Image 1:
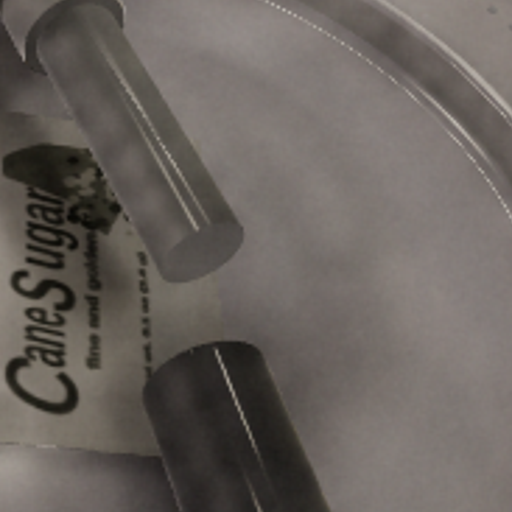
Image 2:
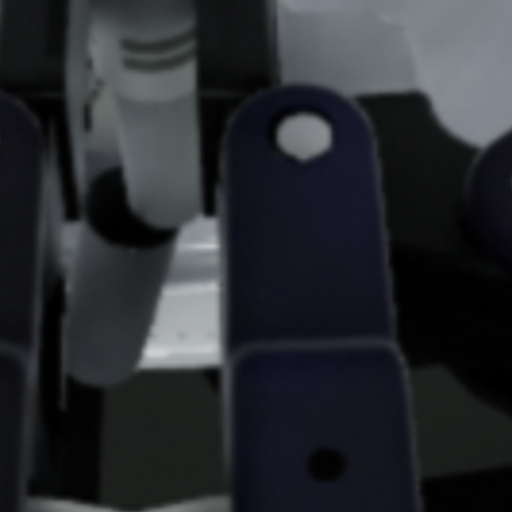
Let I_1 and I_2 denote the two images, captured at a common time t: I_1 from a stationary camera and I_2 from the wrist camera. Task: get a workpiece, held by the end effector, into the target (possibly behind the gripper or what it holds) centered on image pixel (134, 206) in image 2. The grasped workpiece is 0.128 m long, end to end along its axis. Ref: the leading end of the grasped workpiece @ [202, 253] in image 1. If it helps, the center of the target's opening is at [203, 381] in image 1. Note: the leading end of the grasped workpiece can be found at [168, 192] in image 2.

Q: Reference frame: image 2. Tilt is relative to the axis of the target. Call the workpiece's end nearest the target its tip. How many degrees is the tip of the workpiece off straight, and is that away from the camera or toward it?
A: 7.9°, away from the camera
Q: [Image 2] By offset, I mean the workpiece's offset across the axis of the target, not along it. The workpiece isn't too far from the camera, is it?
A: No, it isn't.
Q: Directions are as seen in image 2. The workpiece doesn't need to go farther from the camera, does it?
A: Yes, it does.
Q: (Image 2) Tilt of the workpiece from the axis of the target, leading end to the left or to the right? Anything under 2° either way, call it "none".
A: right
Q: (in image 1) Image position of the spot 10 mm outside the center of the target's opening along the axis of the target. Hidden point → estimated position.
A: [176, 313]
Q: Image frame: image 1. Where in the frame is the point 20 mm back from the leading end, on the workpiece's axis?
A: [128, 127]
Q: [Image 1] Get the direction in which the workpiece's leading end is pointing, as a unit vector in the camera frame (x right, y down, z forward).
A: [0.43, 0.80, -0.42]
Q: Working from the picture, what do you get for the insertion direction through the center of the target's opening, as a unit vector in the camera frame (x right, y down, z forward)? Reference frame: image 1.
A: [0.28, 0.77, -0.57]
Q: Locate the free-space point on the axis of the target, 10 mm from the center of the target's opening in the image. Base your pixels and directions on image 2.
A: [143, 168]
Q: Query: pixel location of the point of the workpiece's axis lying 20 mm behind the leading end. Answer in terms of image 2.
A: [162, 118]
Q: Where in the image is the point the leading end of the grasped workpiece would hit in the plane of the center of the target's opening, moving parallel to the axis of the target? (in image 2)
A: [155, 243]
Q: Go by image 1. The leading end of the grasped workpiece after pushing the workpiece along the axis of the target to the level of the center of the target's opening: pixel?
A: [241, 345]
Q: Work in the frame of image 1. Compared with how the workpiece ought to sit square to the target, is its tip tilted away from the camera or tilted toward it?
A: Away from the camera
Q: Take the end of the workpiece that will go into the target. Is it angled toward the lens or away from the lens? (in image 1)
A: Away from the lens
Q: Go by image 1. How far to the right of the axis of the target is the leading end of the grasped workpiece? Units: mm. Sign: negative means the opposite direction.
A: 5
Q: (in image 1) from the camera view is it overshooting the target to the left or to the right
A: to the right
